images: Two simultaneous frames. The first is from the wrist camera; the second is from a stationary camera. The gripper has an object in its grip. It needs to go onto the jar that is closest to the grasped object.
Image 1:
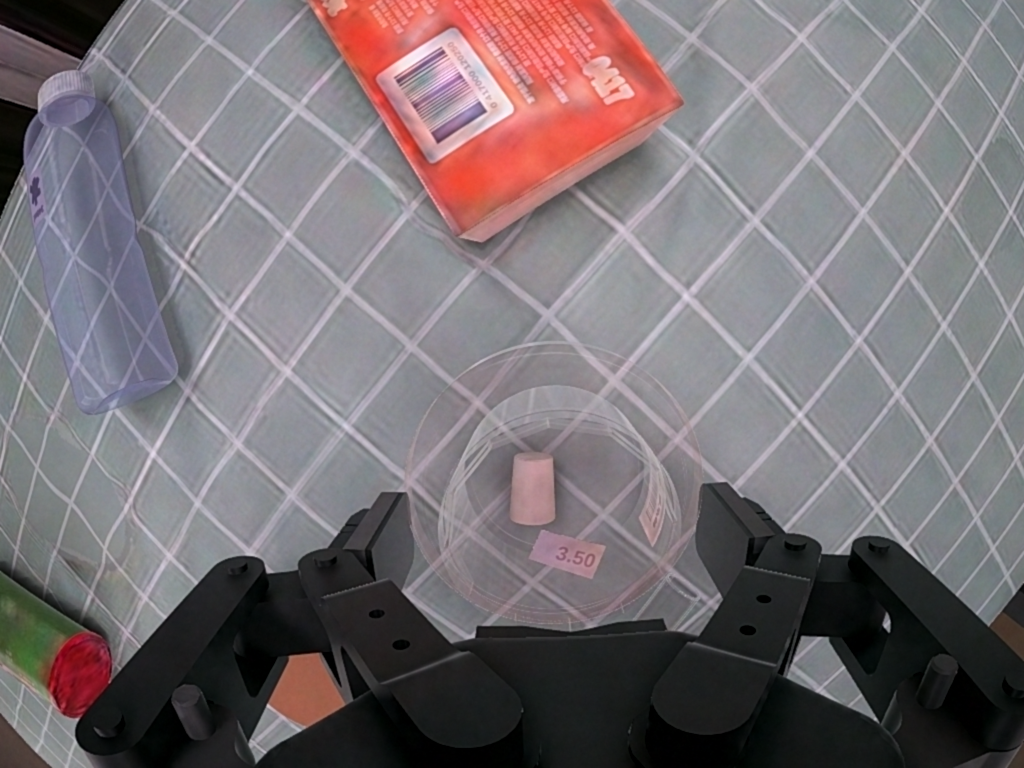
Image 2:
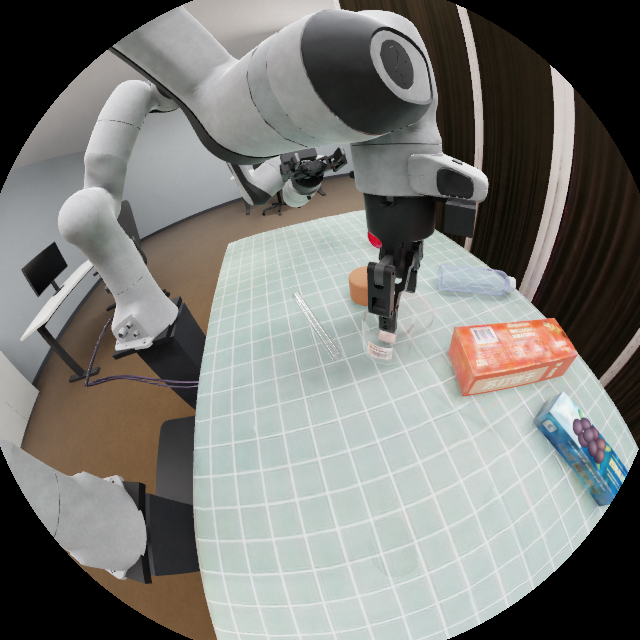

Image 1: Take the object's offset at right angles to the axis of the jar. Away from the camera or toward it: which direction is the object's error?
Toward the camera.

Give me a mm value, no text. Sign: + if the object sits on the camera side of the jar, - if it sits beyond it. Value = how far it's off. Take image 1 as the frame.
21.9
